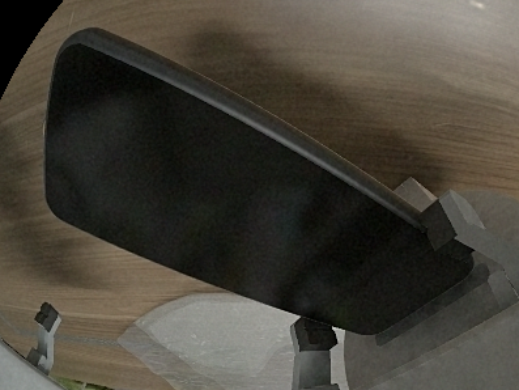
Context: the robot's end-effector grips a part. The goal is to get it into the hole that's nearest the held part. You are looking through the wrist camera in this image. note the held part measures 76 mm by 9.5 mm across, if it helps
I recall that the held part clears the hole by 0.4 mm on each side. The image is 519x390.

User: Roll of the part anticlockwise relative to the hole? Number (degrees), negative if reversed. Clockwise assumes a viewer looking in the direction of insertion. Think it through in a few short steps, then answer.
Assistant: Across its leading end, its midline runs from (380, 328) to (471, 268)
Matched to the hole, that would run from (380, 328) to (471, 268)
So it's rolled about 0°
Answer: 0

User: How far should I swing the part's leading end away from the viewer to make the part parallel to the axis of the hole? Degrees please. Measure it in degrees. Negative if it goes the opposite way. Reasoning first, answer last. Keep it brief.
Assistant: If it were straight, the part would be seen about 46° from end-on
It's seen about 45° from end-on
Its tail end leans 46 - 45 = 1° toward the viewer, so its leading end points away from the viewer
Answer: -1

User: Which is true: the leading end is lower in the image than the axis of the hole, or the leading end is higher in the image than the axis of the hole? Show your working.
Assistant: Leading end at (421, 301), hole at (425, 309)
Gap along the axis ≈ 2.8 mm
Pushed straight in, it lands at (425, 303)
Its miss has a component of 5.1 px toward the top of the picture
Scale that way ≈ 1.98 px/mm
Offset = 5.1 / 1.98 = 2.6 mm
Answer: Higher

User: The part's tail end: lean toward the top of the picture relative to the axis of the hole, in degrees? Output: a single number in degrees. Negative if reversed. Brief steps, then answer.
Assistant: Leading end at (421, 301)
50 mm back along its center line: (340, 265)
If it were straight, that would be at (340, 263)
The difference has a component of 1.5 px toward the bottom of the picture
At about 2.48 px/mm, that's 1.5 / 2.48 = 0.6 mm
Its tail end leans asin(0.6 / 50) = 1° that way, so its leading end points toward the top of the picture
Answer: -1
